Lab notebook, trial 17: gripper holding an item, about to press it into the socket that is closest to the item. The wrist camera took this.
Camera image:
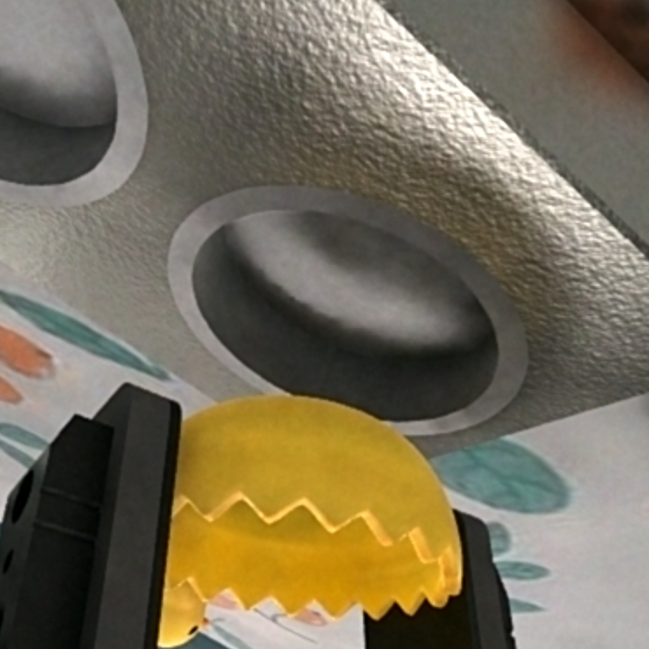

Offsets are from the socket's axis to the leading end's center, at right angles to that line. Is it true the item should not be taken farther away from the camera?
Yes

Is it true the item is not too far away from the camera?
No

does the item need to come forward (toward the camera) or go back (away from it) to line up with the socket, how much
forward, 5.4 mm

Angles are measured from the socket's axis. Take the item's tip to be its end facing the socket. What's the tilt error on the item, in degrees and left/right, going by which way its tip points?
14° left

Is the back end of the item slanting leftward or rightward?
It slants rightward.
